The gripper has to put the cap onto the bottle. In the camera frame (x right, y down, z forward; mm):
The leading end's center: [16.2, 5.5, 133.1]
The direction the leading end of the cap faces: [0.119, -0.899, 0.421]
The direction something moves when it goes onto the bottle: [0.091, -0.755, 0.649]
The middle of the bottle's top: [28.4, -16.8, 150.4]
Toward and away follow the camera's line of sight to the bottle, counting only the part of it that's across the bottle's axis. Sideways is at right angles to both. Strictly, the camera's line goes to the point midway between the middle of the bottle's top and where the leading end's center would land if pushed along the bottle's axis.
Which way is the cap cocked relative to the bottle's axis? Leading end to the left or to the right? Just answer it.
Right
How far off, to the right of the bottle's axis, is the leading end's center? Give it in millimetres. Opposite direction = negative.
-10
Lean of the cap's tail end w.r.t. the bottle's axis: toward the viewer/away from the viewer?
Away
